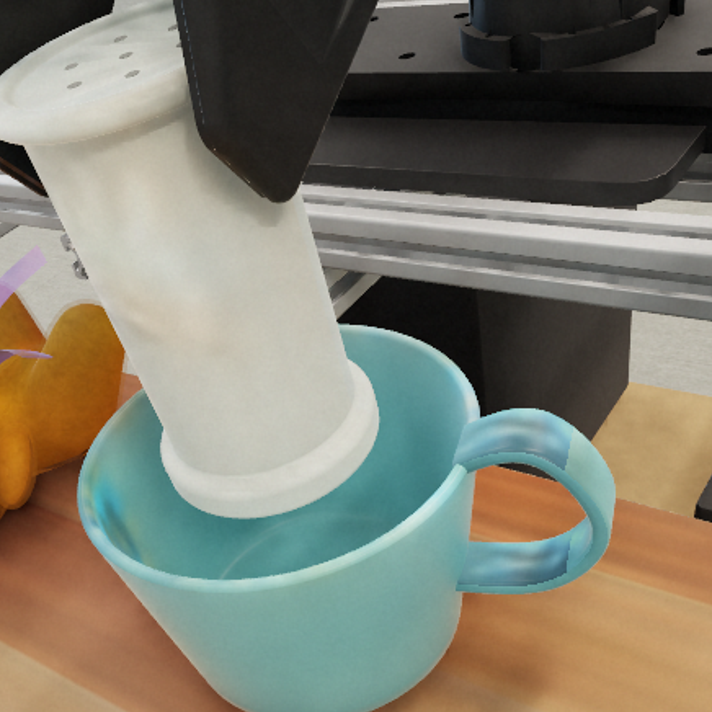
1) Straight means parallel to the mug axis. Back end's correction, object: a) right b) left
a

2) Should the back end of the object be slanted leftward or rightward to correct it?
It should be slanted rightward.

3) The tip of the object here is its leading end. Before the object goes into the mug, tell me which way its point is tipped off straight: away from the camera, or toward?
Away

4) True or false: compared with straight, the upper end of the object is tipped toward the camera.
True

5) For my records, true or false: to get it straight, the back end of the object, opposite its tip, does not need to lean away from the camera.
False

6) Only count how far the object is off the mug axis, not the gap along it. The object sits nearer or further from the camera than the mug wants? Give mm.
Nearer, 6.1 mm.

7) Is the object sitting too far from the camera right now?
No
